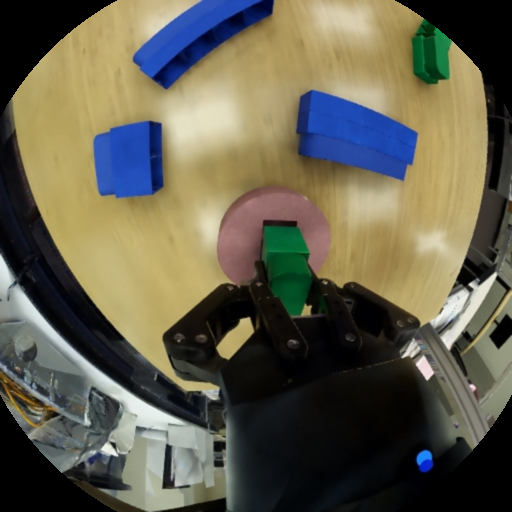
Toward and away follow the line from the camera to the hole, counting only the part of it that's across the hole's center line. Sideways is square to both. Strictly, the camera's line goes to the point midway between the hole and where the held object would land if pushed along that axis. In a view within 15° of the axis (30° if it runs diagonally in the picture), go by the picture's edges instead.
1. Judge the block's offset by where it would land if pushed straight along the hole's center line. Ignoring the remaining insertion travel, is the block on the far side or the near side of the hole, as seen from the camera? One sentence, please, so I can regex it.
It is on the far side.

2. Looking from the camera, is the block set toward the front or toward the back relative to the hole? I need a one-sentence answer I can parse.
It is set toward the back.

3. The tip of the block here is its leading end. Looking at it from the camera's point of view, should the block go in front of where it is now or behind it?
front

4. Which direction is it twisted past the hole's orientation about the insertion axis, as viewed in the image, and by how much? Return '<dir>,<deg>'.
counterclockwise,1.7

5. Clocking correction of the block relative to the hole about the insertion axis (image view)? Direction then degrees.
CW 1.7 deg

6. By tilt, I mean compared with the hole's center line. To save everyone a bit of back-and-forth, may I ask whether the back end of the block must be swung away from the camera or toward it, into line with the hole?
Toward

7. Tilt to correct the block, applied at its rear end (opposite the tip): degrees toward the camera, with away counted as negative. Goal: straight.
2.9°

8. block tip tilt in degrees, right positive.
5.7

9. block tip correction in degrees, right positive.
-5.7

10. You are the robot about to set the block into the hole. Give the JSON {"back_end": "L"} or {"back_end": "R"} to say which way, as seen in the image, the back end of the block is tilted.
{"back_end": "L"}
